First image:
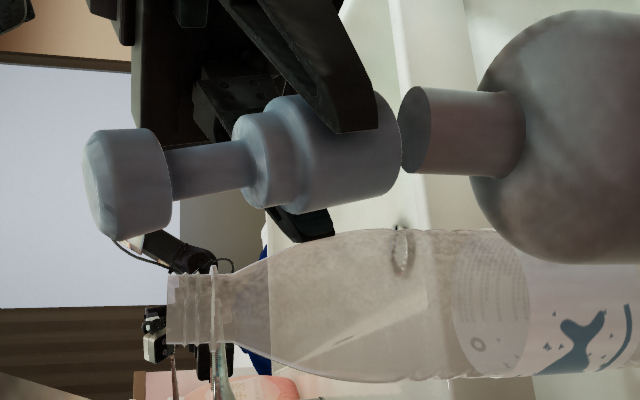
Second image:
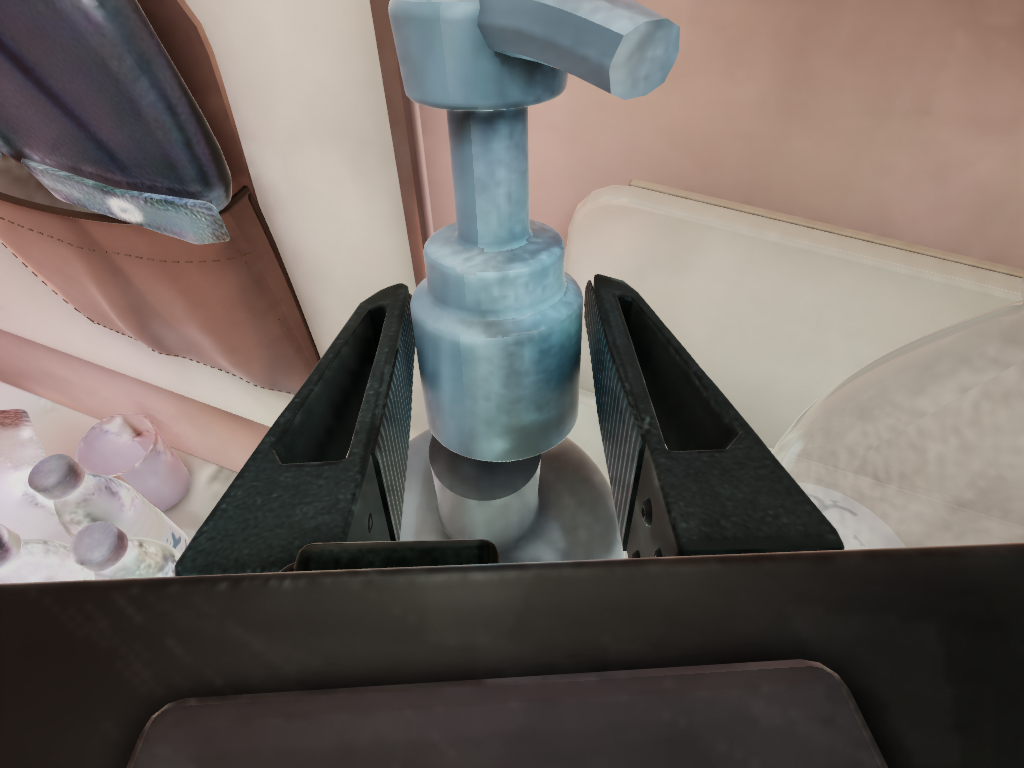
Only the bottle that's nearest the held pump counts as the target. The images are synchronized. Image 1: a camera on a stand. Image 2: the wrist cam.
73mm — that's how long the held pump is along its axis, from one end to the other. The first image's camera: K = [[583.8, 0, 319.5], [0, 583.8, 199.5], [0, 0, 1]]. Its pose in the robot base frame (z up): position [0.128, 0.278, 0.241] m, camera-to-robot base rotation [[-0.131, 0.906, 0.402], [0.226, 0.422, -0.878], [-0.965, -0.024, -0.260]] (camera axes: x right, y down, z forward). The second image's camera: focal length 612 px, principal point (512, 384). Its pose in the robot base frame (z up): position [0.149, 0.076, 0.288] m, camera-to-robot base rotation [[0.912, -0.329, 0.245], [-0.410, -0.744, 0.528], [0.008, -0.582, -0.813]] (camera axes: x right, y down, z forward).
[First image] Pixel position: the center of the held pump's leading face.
(369, 142)
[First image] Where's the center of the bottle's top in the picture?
(412, 130)
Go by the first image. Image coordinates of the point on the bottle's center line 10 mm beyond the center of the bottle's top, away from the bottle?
(377, 128)
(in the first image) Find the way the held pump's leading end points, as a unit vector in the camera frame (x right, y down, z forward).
[0.86, -0.18, 0.47]
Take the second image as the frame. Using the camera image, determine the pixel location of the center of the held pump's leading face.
(502, 411)
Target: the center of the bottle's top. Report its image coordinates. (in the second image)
(485, 448)
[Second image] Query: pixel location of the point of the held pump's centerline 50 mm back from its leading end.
(489, 148)
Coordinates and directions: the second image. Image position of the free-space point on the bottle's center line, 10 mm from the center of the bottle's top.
(483, 423)
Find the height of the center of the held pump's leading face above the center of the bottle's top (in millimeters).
11.6 mm
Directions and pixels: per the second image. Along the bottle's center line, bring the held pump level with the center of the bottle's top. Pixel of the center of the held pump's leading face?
(502, 441)
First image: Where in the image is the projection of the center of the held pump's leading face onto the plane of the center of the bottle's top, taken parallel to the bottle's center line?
(409, 144)
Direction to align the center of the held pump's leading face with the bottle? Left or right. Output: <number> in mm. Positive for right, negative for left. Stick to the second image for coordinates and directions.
-3.7
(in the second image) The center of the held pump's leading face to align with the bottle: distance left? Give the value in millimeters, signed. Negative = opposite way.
+3.7
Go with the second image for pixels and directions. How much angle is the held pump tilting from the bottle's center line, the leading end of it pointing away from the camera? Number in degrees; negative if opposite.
-18
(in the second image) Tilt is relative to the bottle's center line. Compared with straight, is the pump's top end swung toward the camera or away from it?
The top end is swung away from the camera.
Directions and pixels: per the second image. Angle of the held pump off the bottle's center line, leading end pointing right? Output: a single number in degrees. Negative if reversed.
+1
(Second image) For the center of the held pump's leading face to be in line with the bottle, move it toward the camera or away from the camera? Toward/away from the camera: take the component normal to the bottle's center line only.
toward
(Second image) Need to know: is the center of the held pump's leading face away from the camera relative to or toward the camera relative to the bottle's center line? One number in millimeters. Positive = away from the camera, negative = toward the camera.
+1.7
